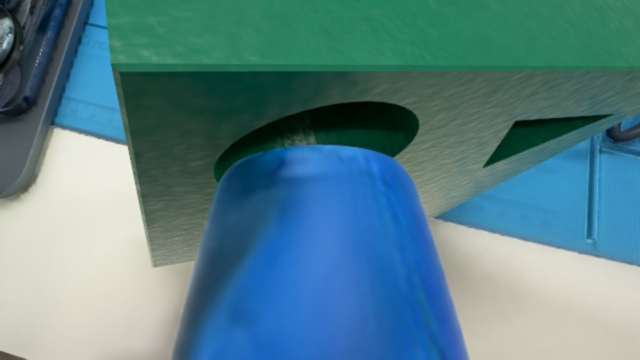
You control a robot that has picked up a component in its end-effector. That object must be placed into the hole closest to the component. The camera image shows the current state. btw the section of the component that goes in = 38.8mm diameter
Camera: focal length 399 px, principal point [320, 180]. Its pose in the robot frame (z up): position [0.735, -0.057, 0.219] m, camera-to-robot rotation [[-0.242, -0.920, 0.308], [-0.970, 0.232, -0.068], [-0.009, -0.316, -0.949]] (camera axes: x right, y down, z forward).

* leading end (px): [315, 175]
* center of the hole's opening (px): [318, 157]
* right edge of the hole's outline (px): [418, 131]
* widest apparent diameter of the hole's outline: 212 px
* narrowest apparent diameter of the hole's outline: 79 px
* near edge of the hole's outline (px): [307, 109]
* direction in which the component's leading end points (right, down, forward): [-0.03, -0.94, 0.33]
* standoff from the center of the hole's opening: 7 mm
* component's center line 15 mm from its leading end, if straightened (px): [339, 268]
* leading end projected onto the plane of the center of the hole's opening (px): [304, 134]
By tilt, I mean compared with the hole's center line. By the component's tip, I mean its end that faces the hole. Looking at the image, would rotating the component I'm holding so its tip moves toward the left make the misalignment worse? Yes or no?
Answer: No
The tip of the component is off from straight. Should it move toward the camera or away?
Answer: toward
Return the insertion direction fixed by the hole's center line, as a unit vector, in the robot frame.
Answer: [1.00, 0.00, 0.00]
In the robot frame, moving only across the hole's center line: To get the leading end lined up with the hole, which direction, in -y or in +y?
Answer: -y
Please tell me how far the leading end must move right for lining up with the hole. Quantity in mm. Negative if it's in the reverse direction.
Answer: 1
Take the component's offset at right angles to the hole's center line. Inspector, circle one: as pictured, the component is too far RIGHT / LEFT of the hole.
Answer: Left
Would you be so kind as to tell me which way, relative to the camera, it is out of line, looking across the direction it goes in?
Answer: Toward the camera
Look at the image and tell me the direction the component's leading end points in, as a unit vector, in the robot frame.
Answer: [0.98, -0.22, -0.02]
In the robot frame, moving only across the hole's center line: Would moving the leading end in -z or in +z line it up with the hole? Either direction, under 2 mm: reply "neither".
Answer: -z
